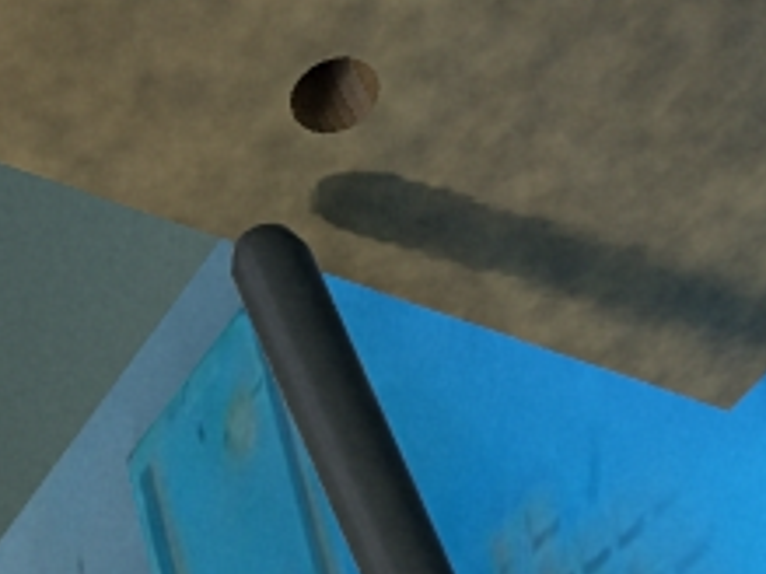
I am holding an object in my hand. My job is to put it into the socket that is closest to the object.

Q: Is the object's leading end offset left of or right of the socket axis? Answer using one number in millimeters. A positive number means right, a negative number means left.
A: -10
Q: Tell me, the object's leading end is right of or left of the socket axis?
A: left
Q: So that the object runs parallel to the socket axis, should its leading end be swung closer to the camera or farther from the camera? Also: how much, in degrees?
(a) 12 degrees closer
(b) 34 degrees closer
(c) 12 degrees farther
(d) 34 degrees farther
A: c
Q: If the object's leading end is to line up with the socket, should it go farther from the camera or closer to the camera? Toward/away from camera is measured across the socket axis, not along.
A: closer
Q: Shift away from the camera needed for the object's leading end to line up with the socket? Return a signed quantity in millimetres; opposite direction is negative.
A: -2
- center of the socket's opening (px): [335, 95]
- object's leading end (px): [257, 232]
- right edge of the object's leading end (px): [288, 218]
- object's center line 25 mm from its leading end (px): [379, 509]
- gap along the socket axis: 7 mm
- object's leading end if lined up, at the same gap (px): [366, 156]
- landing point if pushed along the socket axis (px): [228, 170]
